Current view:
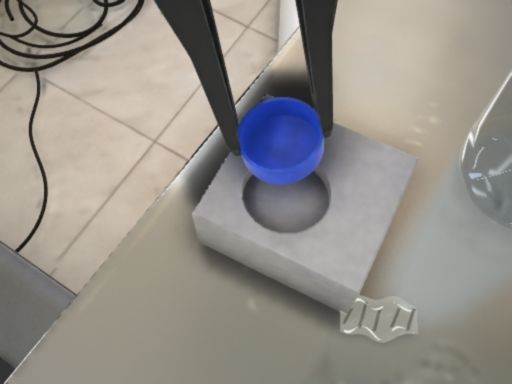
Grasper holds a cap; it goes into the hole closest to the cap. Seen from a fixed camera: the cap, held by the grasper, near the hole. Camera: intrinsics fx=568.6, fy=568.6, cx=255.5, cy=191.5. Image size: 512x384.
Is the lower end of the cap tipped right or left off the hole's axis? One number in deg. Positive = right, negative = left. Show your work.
Lower end at (283, 149)
10 mm back along its center line: (279, 135)
If it were straight, that would be at (284, 134)
The difference has a component of 4.4 px left
At about 2.93 px/mm, that's 4.4 / 2.93 = 1.5 mm
Its rear end leans asin(1.5 / 10) = 9° that way, so its lower end points right
Answer: 9
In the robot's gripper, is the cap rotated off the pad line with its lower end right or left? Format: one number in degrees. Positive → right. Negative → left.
0
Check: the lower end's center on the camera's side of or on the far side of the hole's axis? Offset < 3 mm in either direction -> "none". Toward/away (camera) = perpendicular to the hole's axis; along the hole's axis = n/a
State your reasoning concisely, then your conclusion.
Lower end at (283, 149), hole at (286, 191)
Gap along the axis ≈ 7.7 mm
Pushed straight in, it lands at (282, 159)
Its miss has a component of 31.4 px away from the camera
Scale that way ≈ 2.44 px/mm
Offset = 31.4 / 2.44 = 12.9 mm
Answer: far side
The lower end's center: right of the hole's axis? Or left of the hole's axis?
left
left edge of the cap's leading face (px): (243, 148)
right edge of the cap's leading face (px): (324, 150)
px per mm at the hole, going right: 2.8
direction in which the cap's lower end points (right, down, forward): [0.15, 0.41, 0.90]
